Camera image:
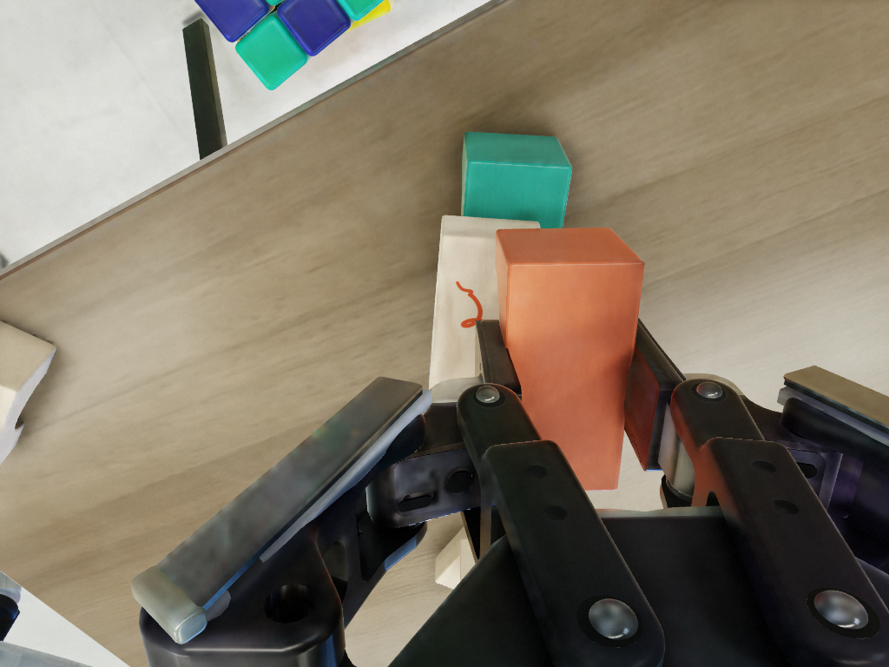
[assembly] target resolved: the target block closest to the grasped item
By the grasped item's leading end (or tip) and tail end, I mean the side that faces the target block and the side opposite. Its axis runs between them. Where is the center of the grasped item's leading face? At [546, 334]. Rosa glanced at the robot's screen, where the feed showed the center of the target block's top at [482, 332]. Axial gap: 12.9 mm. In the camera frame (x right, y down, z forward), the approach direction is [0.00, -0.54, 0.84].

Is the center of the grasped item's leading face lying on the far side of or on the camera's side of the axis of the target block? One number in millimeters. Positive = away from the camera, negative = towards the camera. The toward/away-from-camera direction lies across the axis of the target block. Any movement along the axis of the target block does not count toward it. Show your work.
Leading end at [546, 334], target block at [482, 332]
Gap along the axis ≈ 12.9 mm
Pushed straight on, it lands at [540, 310]
Its miss has a component of 11.5 px towards the camera
Scale that way ≈ 2.88 px/mm
Offset = 11.5 / 2.88 = 4.0 mm
Answer: -4.0
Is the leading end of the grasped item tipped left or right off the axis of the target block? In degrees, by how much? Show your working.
Leading end at [546, 334]
20 mm back along its center line: [560, 367]
If it were straight, that would be at [557, 379]
The difference has a component of 4.3 px right
At about 4.09 px/mm, that's 4.3 / 4.09 = 1.1 mm
Its tail end leans asin(1.1 / 20) = 3° that way, so its leading end points left
Answer: 3 degrees left
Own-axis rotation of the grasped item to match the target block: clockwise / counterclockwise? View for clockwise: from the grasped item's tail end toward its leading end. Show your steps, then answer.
Across its leading end, its midline runs from [492, 335] to [600, 334]
Matched to the target block, that would run from [493, 331] to [600, 338]
So it's rolled about 5° counterclockwise
Answer: Clockwise
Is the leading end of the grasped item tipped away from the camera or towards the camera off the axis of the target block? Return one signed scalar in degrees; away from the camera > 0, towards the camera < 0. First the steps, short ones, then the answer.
If it were straight, the grasped item would be seen about 34° from end-on
It's seen about 26° from end-on
Its tail end leans 34 - 26 = 8° towards the camera, so its leading end points away from the camera
Answer: 8
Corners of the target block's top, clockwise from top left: [440, 234], [547, 241], [517, 413], [427, 408]
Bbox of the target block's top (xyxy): [427, 234, 547, 413]
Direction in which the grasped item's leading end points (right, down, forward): [-0.02, -0.40, 0.92]
